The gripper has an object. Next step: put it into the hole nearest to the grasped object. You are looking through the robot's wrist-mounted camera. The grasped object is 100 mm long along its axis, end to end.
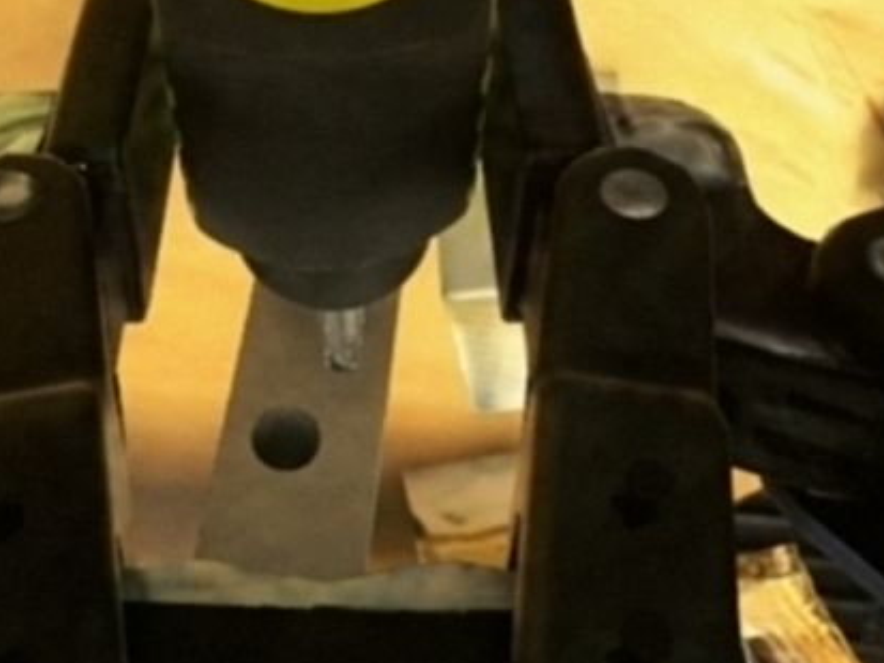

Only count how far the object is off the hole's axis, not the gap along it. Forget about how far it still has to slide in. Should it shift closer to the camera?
Yes
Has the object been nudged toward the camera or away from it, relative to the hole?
Away from it
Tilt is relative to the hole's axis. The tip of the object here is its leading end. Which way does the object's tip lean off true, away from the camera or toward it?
Away
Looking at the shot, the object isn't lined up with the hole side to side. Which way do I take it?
Left
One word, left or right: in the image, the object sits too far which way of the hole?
right
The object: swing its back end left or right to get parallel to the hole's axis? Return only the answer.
right
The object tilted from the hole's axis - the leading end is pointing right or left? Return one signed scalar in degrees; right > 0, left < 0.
4
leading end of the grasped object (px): (344, 368)
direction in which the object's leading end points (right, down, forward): [0.03, 0.62, 0.78]
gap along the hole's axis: 4.9 mm
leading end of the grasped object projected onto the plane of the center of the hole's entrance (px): (342, 386)
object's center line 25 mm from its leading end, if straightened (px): (356, 270)
